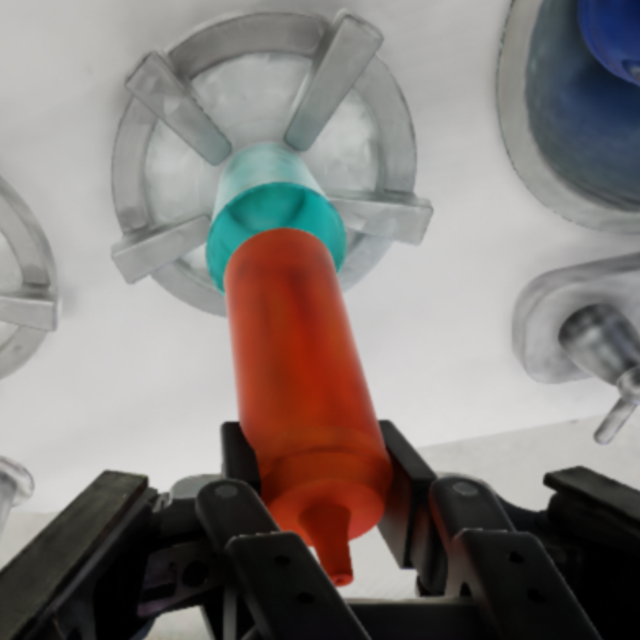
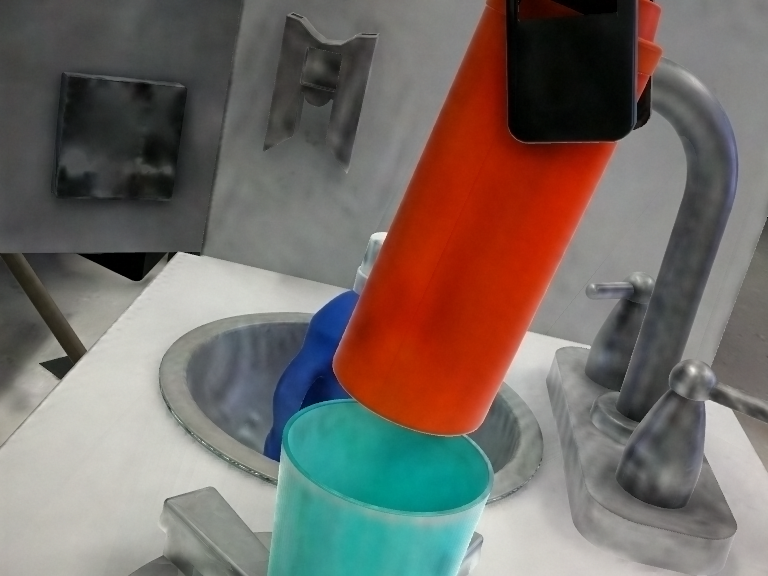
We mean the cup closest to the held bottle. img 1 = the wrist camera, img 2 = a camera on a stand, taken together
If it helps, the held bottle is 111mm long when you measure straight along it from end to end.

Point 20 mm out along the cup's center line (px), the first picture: (279, 279)
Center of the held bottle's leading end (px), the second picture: (406, 391)
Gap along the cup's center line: 0.0157 m
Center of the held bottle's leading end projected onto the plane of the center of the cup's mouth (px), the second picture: (391, 452)
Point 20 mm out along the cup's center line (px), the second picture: (408, 373)
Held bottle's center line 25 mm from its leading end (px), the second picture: (449, 292)
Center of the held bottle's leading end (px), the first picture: (278, 274)
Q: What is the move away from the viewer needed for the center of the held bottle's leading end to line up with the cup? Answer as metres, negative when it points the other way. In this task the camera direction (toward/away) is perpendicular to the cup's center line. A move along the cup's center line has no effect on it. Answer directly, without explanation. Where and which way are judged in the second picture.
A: 0.0003
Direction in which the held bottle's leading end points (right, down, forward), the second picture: [-0.35, 0.88, 0.33]
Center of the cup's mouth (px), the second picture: (389, 451)
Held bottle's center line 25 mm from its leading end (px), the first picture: (287, 321)
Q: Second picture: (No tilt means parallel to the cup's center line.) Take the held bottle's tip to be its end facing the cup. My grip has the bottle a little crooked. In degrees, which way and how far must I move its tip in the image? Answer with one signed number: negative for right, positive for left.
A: -8°
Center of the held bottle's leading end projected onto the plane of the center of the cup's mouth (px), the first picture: (274, 254)
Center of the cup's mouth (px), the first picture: (275, 253)
